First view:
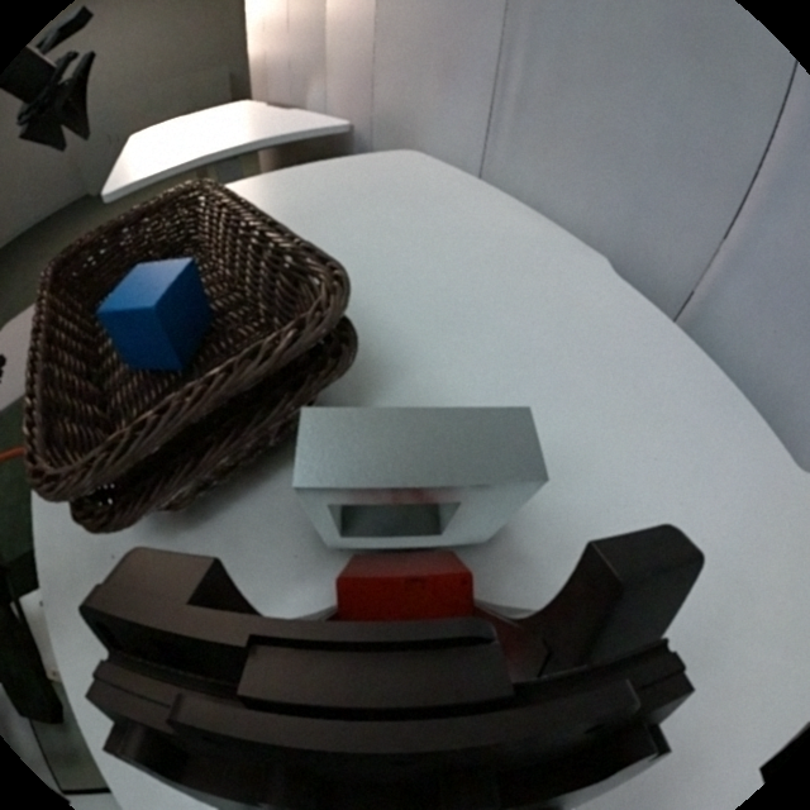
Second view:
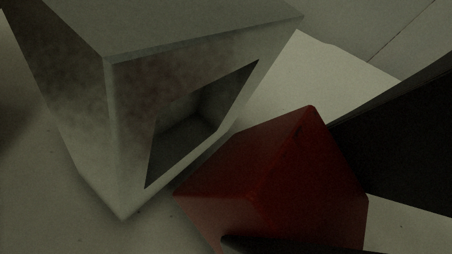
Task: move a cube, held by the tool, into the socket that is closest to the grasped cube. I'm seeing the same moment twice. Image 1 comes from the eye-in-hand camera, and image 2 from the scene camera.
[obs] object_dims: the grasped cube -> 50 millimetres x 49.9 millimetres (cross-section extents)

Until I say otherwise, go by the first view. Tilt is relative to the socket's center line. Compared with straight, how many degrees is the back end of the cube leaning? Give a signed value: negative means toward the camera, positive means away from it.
+22°
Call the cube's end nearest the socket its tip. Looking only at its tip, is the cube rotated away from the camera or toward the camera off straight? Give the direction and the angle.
Toward the camera, 22°
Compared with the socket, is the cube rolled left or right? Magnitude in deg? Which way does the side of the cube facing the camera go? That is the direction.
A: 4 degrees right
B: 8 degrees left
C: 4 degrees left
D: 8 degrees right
C
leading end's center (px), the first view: (403,563)
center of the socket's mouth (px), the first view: (392,523)
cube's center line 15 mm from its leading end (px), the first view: (405,596)
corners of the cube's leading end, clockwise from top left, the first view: (352,554), (453,549), (473,572), (334,578)
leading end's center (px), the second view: (238,150)
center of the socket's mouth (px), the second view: (201,125)
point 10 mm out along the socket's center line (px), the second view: (219,141)
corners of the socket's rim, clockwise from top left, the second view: (157,109), (260,58), (216,130), (143,190)
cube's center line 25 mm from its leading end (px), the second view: (270,196)
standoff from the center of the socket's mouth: 18 mm
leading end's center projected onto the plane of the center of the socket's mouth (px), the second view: (206,121)
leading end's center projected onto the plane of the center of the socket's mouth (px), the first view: (401,523)
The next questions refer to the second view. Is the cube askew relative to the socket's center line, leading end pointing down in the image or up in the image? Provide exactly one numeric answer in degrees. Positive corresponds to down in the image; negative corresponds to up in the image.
-13
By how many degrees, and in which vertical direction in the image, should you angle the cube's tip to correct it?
13° down
